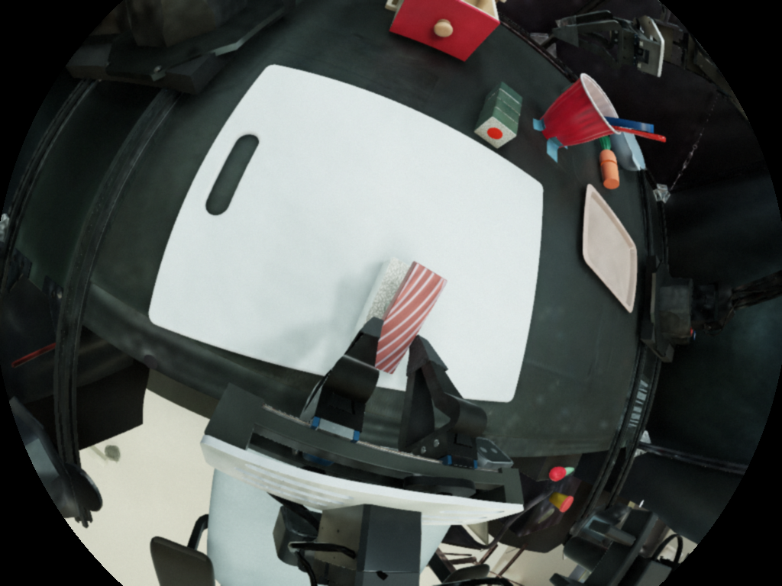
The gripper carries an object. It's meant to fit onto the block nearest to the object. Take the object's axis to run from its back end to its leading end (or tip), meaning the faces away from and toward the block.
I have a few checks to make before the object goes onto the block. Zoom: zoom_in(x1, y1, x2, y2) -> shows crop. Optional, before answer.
zoom_in(320, 240, 500, 420)
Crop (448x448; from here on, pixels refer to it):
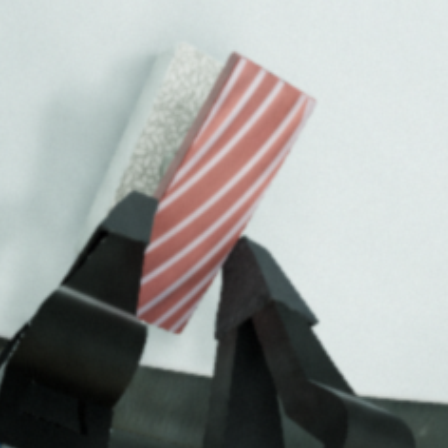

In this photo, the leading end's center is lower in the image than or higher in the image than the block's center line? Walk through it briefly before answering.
Leading end at (202, 193), block at (186, 172)
Gap along the axis ≈ 13.8 mm
Pushed straight on, it lands at (185, 191)
Its miss has a component of 18.9 px down in the image
Scale that way ≈ 3.41 px/mm
Offset = 18.9 / 3.41 = 5.5 mm
Answer: Lower

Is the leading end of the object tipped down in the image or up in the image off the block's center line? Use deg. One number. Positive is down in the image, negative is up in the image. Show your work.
Leading end at (202, 193)
10 mm back along its center line: (209, 206)
If it were straight, that would be at (216, 194)
The difference has a component of 11.9 px down in the image
At about 3.83 px/mm, that's 11.9 / 3.83 = 3.1 mm
Its back end leans asin(3.1 / 10) = 18° that way, so its leading end points up in the image
Answer: -18

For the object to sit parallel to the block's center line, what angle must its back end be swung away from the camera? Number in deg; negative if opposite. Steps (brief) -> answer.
Leading end at (202, 193)
10 mm back along its center line: (209, 206)
If it were straight, that would be at (216, 194)
The difference has a component of 5.4 px toward the camera
At about 3.53 px/mm, that's 5.4 / 3.53 = 1.5 mm
Its back end leans asin(1.5 / 10) = 9° that way, so its leading end points away from the camera
Answer: 9

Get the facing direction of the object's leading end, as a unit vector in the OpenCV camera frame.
[-0.15, -0.25, 0.96]

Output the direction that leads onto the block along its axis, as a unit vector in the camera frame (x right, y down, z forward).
[-0.33, 0.05, 0.94]

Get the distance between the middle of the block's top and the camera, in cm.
20.1 cm
